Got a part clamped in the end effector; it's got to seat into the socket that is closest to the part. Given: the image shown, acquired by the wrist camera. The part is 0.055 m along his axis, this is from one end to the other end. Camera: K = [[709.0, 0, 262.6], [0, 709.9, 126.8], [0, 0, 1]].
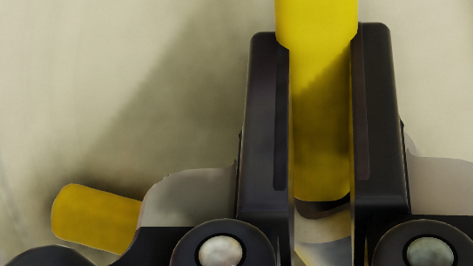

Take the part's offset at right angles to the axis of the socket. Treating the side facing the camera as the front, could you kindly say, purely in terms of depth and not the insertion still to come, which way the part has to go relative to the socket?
Toward the back

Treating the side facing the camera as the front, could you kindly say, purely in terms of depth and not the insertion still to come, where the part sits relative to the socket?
In front of it

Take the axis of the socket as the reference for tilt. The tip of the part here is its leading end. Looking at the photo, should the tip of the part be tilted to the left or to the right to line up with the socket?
To the right.

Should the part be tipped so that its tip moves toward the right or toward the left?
Its tip should move toward the right.

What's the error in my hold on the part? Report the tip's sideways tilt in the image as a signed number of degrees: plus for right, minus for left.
-25°

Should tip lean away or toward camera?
toward

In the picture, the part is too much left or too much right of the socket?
Too much left

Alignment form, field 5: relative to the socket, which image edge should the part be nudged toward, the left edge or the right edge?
Right edge

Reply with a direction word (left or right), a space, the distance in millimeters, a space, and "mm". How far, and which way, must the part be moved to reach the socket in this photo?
right 4.7 mm
